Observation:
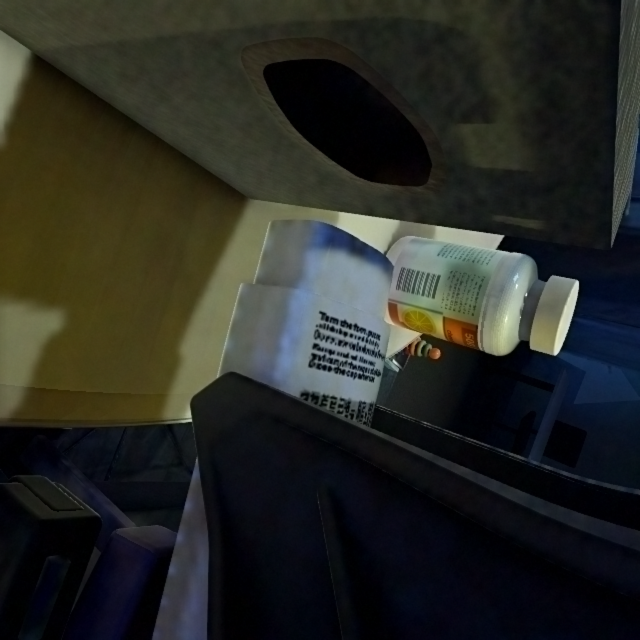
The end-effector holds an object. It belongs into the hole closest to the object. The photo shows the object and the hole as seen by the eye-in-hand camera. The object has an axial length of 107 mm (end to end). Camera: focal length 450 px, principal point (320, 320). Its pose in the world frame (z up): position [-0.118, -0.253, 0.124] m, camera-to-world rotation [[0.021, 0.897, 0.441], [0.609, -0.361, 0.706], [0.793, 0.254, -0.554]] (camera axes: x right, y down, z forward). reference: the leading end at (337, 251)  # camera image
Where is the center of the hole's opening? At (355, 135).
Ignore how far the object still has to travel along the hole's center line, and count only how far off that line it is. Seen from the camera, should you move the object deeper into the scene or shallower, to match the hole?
Shallower
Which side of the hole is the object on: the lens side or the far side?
the far side
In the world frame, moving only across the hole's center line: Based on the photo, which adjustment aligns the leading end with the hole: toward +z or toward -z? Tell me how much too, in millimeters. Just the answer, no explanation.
10.5 mm +z
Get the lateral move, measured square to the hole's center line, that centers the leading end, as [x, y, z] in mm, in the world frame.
[-12.9, -18.6, 10.5]
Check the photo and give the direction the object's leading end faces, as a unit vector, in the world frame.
[-0.81, 0.56, -0.13]
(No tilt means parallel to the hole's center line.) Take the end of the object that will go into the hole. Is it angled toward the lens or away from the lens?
Away from the lens
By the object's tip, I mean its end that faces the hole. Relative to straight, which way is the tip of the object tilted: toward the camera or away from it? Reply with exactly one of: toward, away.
away
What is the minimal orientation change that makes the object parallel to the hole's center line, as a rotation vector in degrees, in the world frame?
[4, 6, 0]
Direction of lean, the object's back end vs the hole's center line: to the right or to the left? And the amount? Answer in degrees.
6° right
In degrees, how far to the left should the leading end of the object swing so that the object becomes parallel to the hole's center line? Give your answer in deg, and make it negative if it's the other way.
-6
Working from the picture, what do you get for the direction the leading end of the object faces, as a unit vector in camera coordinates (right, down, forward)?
[0.22, -0.97, 0.11]
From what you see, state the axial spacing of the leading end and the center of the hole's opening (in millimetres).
17.9
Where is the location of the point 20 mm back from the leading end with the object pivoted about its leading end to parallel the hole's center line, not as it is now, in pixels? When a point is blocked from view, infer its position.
(310, 327)
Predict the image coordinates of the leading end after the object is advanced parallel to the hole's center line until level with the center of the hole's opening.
(360, 184)
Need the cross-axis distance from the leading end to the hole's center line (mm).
25.0
